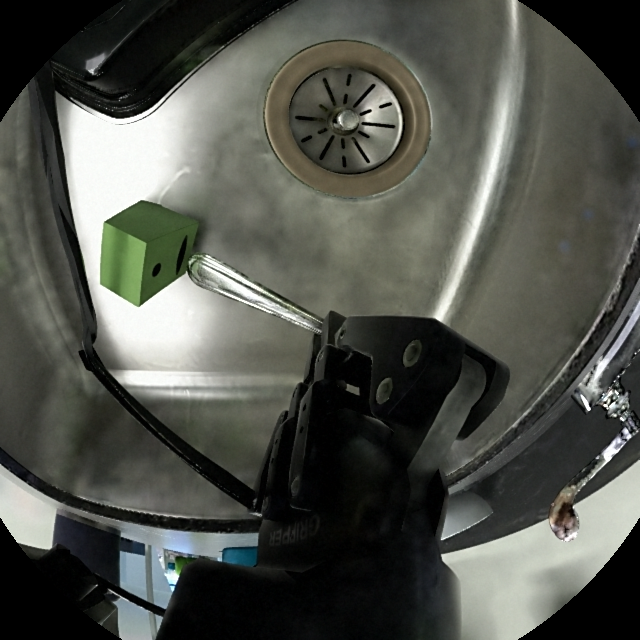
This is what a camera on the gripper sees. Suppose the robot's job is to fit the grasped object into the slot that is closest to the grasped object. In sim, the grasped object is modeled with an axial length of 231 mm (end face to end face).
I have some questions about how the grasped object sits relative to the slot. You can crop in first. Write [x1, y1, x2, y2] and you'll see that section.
[150, 200, 320, 370]
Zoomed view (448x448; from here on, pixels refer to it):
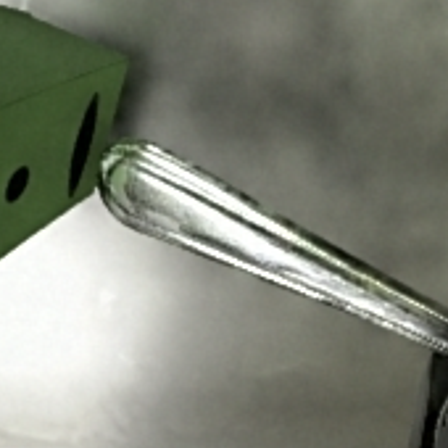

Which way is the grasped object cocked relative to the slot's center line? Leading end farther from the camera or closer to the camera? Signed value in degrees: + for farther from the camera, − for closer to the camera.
0

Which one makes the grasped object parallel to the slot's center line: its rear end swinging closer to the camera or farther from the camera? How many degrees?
0°
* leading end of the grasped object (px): x=99, y=164
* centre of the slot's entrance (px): x=82, y=147
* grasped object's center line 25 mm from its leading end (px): x=190, y=209
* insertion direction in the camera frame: [-0.89, -0.43, -0.15]
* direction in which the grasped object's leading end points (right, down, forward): [-0.89, -0.43, -0.15]
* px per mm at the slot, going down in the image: 4.4
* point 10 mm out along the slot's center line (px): x=116, y=163
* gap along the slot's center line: 6.0 mm
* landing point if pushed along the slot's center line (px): x=78, y=154
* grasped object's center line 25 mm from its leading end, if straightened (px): x=190, y=208
